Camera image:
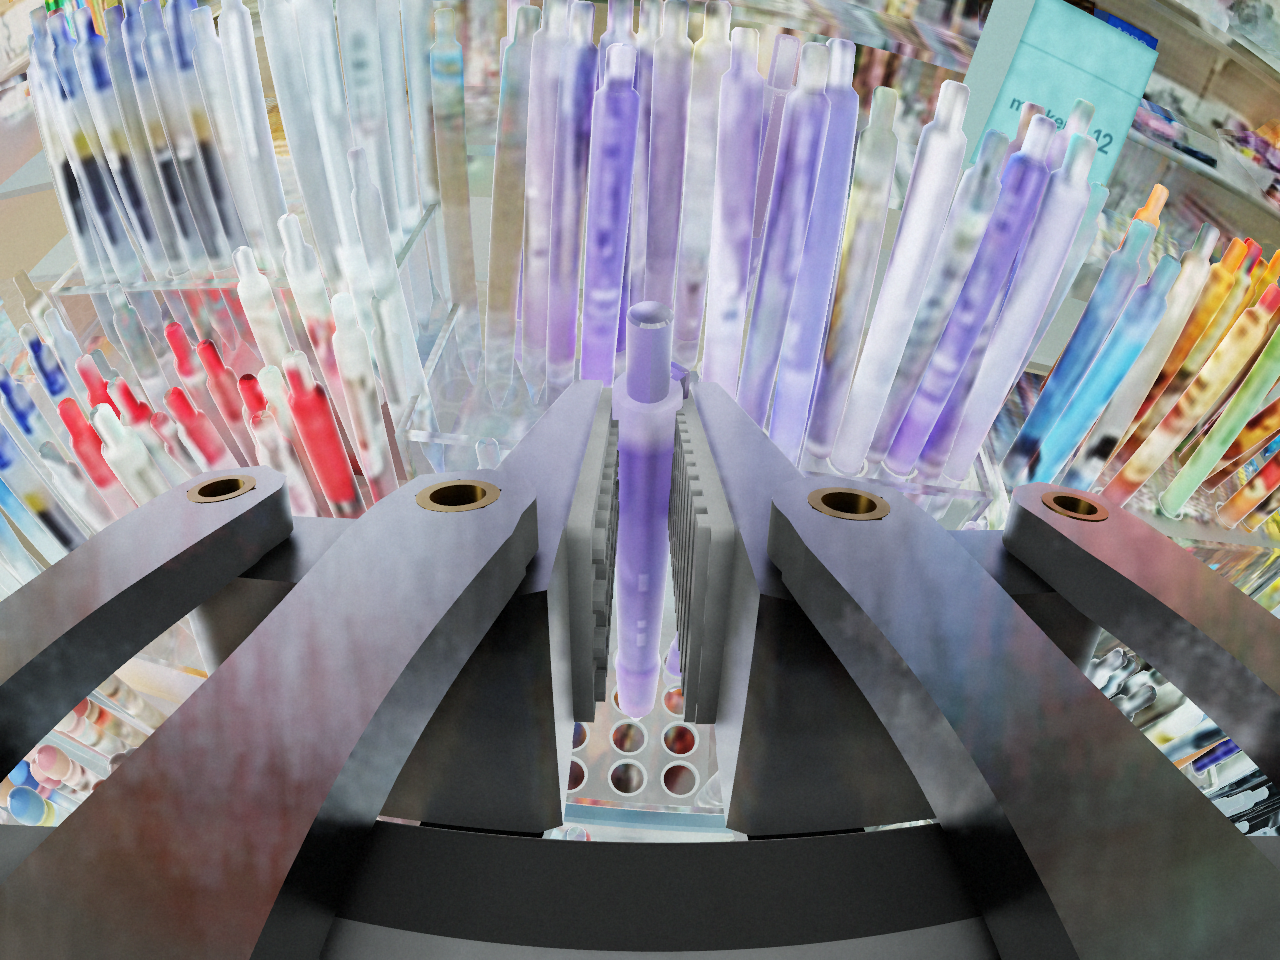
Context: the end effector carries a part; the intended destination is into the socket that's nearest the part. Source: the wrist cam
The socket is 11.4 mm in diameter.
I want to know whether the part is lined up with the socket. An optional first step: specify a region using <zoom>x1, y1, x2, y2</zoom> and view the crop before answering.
<zoom>570, 690, 690, 810</zoom>
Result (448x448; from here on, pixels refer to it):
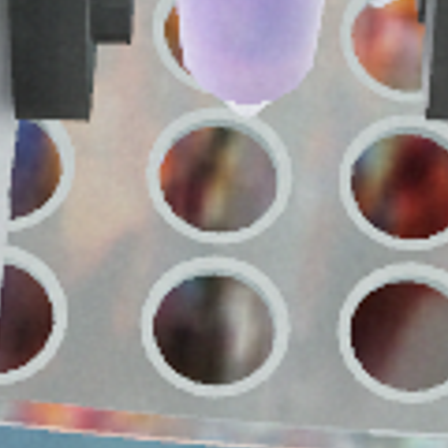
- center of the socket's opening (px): [219, 174]
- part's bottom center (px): [246, 109]
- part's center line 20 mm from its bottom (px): [249, 23]
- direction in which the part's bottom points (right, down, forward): [-0.02, 0.65, 0.76]
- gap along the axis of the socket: 32.4 mm
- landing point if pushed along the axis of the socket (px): [219, 207]
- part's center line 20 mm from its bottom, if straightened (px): [267, 33]
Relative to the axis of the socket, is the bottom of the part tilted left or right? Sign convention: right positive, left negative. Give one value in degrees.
4
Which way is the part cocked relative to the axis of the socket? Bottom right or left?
right
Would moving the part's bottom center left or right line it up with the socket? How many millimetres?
left, 0.8 mm
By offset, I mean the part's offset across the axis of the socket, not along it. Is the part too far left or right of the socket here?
right
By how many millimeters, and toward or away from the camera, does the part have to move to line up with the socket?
3.1 mm away from the camera.
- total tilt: 4°
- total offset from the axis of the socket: 3.2 mm
